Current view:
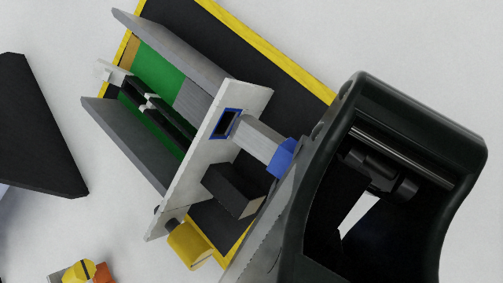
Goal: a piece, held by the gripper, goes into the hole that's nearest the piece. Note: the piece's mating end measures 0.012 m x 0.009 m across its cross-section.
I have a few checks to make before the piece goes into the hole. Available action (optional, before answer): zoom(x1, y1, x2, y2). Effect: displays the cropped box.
zoom(210, 70, 320, 180)
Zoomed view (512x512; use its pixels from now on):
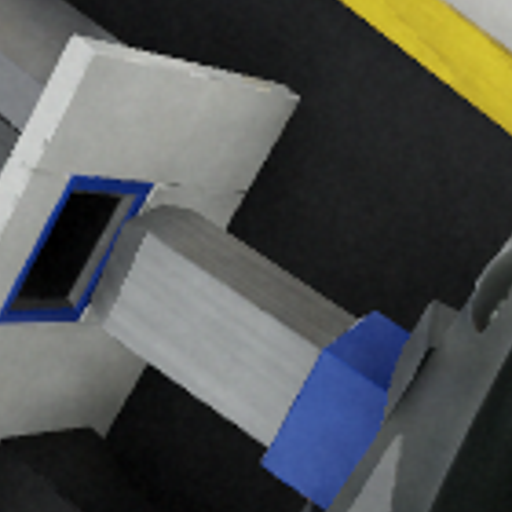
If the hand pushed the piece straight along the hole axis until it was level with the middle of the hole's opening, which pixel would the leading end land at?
(96, 230)
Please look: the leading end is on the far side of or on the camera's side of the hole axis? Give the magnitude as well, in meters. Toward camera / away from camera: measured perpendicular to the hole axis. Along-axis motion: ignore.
0.000 m
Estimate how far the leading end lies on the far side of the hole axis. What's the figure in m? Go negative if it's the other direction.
0.000
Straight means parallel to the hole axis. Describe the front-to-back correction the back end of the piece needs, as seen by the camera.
Leaning toward the camera
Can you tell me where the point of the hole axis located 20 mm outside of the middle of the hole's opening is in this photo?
(219, 374)
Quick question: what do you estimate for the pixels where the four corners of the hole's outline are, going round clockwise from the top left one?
(74, 192), (138, 198), (76, 309), (11, 311)
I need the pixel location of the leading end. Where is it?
(124, 253)
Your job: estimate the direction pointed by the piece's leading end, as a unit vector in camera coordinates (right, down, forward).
[-0.79, -0.55, 0.26]
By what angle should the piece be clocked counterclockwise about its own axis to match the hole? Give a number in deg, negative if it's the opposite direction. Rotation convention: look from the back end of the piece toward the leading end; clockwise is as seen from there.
-12
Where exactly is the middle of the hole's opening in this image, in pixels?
(75, 253)
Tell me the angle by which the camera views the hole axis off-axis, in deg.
60°
